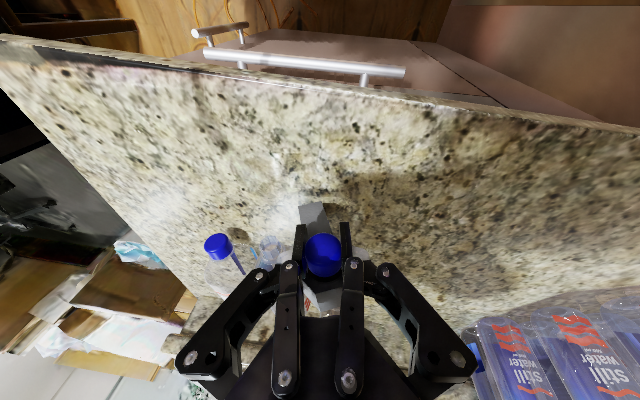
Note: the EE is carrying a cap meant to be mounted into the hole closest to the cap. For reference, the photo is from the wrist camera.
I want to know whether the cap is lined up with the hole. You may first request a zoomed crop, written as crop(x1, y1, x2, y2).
crop(270, 200, 370, 300)
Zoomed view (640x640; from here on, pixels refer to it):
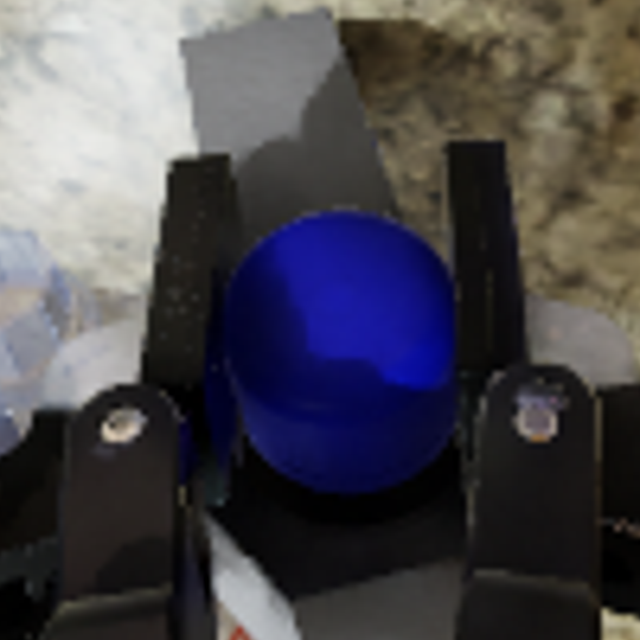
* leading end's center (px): (352, 385)
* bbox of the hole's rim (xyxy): [228, 295, 482, 527]
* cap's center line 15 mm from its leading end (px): (340, 323)
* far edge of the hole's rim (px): (335, 298)
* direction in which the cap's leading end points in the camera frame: [0.11, 0.71, 0.70]
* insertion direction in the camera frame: [0.11, 0.73, 0.68]
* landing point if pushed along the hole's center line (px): (353, 392)
